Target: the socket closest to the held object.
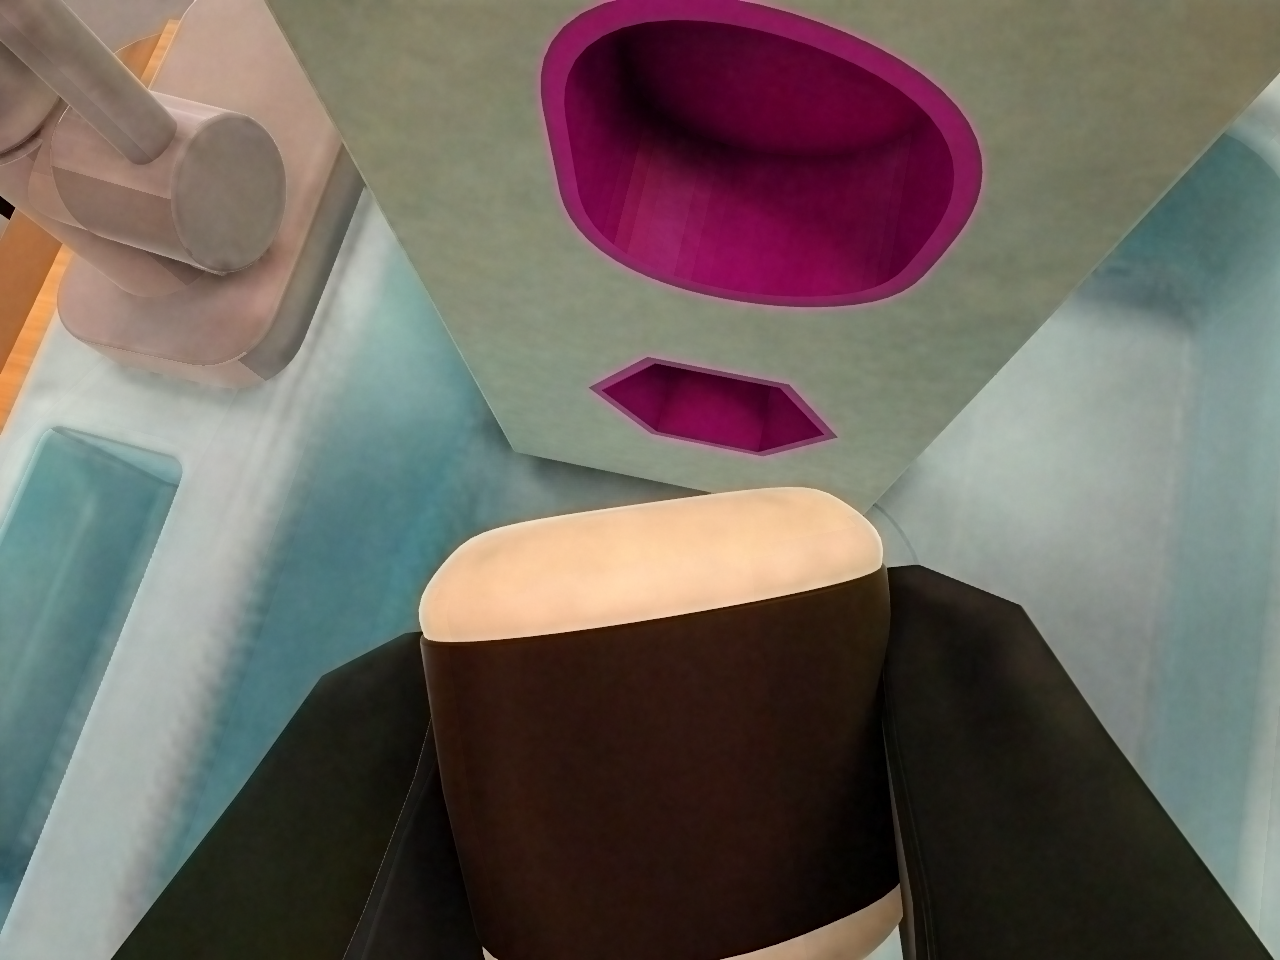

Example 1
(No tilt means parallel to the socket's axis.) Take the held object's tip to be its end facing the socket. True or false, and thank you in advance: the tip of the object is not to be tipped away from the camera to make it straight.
False
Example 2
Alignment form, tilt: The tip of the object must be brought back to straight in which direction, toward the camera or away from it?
The tip must be brought back 13° away from the camera.
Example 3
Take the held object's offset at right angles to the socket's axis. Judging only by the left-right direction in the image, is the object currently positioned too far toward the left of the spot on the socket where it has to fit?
Yes
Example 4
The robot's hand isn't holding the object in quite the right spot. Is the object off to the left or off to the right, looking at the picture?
It's off to the left.
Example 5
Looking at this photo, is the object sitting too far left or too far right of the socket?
It's sitting too far left.
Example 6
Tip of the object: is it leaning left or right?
Left.
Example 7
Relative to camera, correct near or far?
Far
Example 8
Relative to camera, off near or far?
Near
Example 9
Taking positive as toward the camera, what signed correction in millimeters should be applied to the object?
-11.3 mm
